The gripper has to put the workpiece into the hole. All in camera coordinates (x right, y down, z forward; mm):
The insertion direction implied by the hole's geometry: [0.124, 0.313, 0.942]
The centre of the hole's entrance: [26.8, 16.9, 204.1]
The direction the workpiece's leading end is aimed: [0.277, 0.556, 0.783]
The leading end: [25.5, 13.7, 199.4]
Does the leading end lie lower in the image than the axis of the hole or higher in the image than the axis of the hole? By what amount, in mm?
Higher, 1.5 mm
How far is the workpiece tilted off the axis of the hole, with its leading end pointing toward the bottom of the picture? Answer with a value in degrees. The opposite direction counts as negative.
16
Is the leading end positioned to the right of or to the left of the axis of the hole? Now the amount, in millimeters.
Left, 0.5 mm
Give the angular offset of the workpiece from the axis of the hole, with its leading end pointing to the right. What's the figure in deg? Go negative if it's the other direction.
9
